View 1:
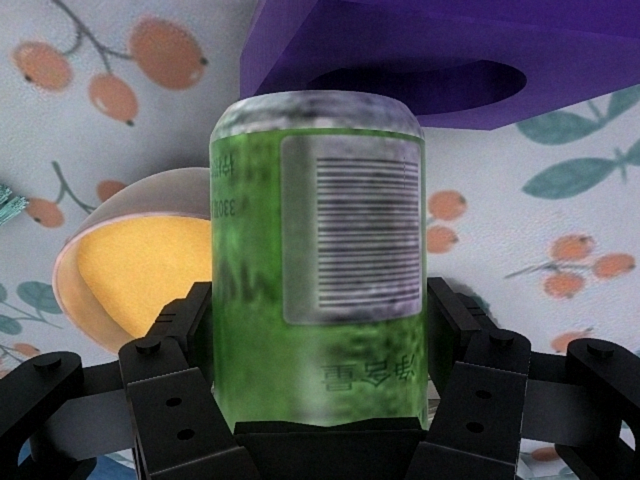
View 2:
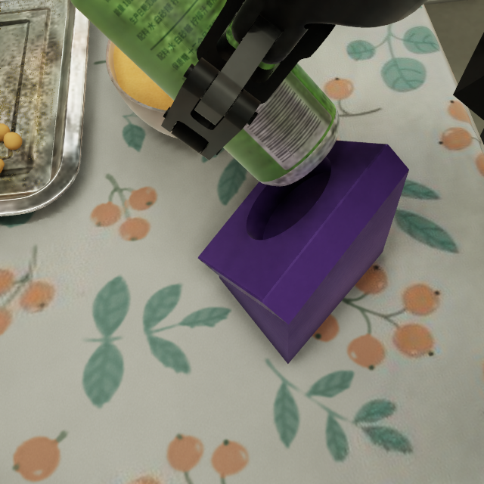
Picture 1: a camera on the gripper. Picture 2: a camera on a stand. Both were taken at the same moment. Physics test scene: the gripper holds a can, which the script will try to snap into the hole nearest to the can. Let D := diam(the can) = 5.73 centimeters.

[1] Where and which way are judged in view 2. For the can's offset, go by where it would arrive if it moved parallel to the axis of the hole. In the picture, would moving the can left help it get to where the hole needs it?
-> Yes
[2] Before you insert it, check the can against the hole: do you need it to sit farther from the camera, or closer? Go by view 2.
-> Closer
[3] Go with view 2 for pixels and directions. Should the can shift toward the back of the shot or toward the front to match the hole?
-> Toward the front
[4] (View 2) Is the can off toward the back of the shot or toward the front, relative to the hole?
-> Toward the back
